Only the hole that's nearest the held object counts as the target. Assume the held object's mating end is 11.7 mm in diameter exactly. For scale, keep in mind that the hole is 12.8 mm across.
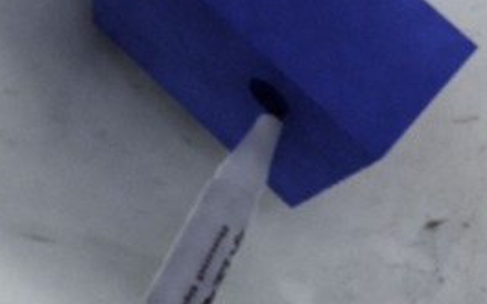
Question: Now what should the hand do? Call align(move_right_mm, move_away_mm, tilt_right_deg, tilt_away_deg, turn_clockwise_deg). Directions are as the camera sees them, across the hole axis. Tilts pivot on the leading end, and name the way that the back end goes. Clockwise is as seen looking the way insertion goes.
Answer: align(-3.3, 1.1, -14, 9, 0)
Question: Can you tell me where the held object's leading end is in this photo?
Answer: (279, 105)
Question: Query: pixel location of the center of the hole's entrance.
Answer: (268, 97)
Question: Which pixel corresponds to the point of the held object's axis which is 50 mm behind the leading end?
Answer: (187, 282)
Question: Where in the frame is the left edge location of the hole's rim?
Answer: (249, 79)
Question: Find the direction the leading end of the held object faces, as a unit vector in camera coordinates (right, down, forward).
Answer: [0.46, -0.79, 0.41]
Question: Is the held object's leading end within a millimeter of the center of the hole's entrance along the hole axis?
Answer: yes
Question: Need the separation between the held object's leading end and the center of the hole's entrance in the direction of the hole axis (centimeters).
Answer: 0.00 cm
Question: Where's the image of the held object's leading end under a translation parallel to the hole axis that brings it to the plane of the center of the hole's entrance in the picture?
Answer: (279, 105)
